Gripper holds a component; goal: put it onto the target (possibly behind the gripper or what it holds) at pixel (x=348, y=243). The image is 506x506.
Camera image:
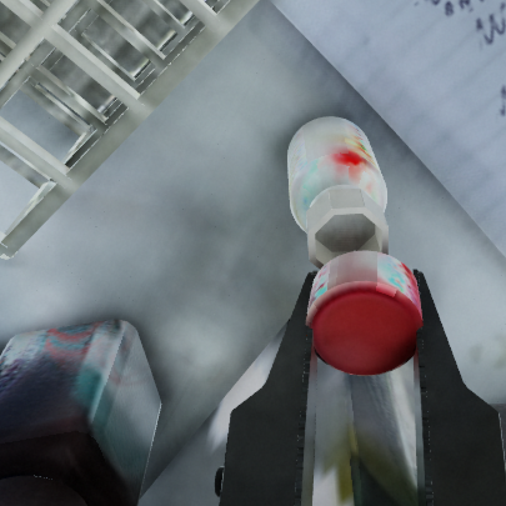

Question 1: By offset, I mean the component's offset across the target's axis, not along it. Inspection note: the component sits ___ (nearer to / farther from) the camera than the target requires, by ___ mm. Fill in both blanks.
Farther from, 10 mm

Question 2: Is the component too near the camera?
No

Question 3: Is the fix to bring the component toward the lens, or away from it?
Toward the lens, 10 mm.

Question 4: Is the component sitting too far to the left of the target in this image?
No

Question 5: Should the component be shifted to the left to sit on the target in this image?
Yes

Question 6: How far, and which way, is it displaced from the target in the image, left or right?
1 mm right

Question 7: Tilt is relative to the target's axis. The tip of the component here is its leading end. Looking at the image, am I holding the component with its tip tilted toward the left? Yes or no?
No

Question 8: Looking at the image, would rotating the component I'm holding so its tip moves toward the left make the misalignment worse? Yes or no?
No

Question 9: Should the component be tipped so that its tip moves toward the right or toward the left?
Its tip should move toward the left.
